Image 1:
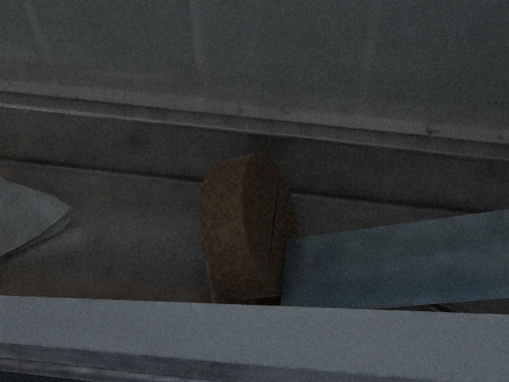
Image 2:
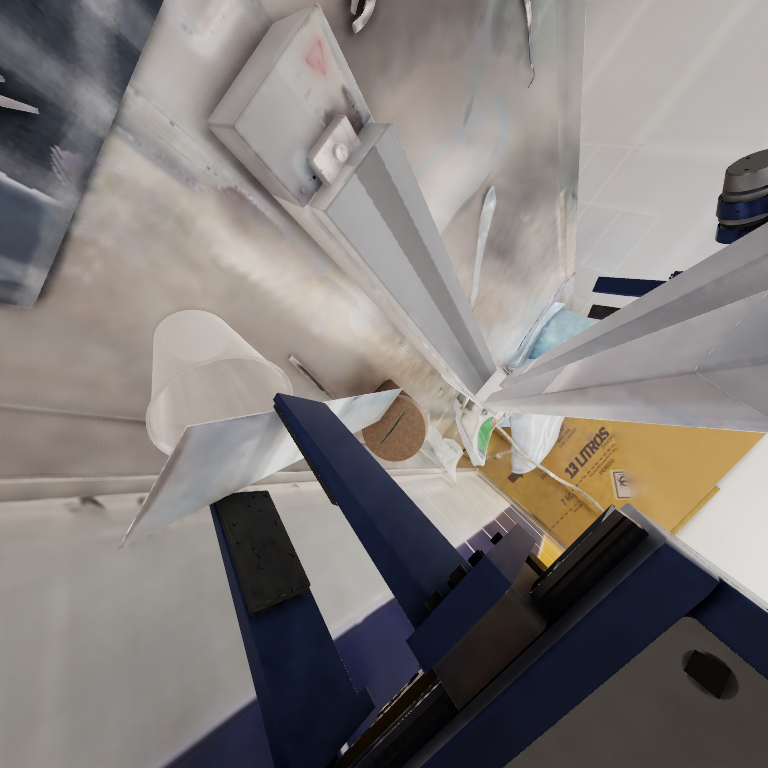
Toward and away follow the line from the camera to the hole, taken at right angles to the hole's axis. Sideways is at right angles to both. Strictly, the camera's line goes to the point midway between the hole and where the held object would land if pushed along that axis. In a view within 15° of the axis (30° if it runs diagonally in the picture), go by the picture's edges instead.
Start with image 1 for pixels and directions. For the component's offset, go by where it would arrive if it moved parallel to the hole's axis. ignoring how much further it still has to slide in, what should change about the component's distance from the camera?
make it closer

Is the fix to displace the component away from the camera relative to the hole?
No

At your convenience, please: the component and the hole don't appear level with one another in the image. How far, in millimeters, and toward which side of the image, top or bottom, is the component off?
Toward the bottom, 30.2 mm

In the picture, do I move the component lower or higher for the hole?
Move it higher in the picture.

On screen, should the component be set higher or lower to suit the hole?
higher
